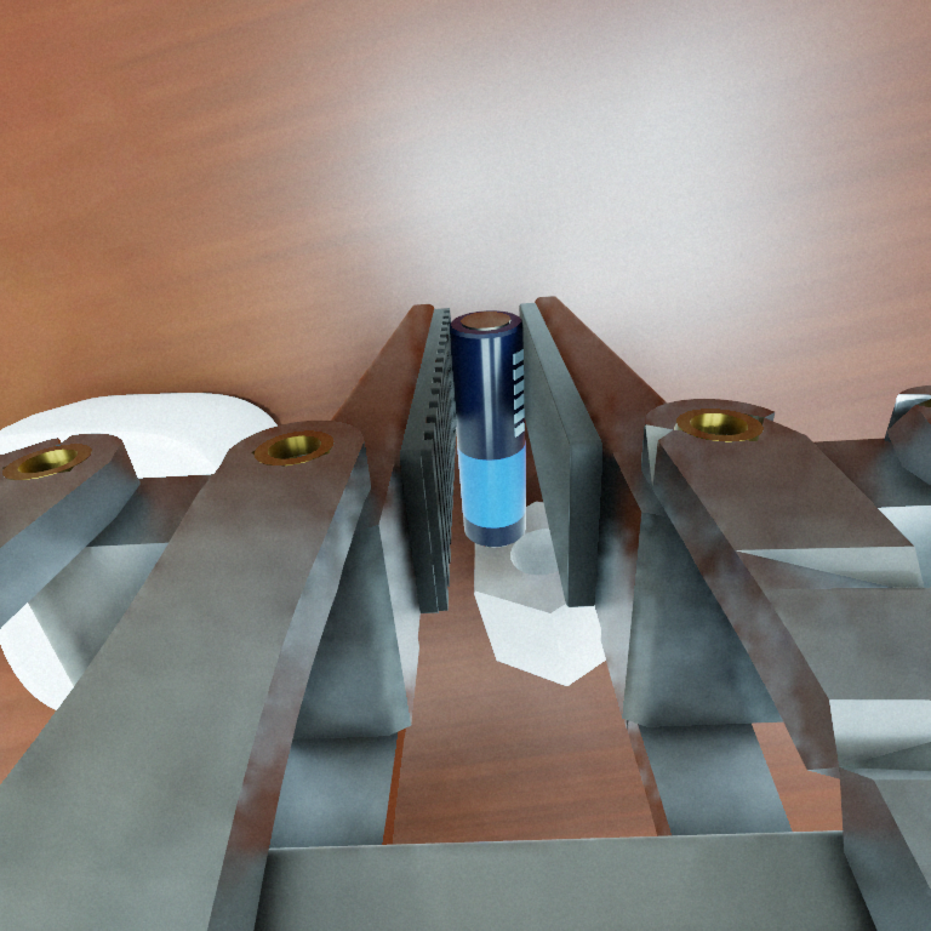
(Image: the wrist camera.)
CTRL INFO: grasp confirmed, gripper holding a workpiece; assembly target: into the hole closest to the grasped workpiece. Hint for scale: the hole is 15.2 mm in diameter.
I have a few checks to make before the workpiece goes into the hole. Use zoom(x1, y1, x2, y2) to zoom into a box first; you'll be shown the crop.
zoom(310, 300, 670, 660)
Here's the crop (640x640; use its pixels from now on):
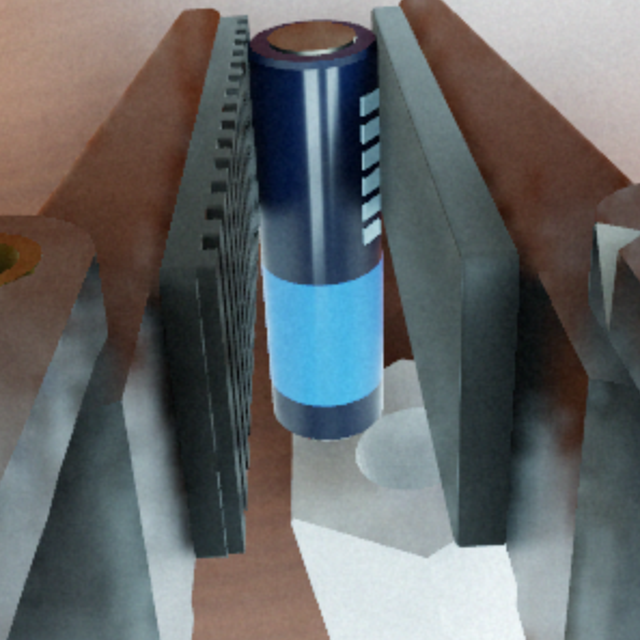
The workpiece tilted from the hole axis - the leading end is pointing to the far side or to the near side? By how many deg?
1 deg to the near side
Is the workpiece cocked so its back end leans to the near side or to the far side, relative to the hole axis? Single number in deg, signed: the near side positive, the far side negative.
-1
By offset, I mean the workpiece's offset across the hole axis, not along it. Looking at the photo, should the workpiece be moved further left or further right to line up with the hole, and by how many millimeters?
Further right, 10 mm
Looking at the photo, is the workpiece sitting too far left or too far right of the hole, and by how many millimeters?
Too far left, 10 mm
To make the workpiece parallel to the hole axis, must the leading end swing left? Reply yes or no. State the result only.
No
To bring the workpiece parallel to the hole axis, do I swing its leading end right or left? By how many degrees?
10 deg right
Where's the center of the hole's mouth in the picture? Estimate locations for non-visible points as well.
[412, 447]
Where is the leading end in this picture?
[328, 416]
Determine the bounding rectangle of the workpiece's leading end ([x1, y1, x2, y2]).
[278, 385, 379, 449]
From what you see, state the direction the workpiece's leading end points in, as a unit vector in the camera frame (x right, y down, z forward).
[0.06, 0.84, 0.54]
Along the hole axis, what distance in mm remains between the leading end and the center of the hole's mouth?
8 mm
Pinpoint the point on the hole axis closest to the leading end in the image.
[403, 402]
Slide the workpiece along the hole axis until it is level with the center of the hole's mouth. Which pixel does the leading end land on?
[340, 459]
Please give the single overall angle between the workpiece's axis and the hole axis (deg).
10
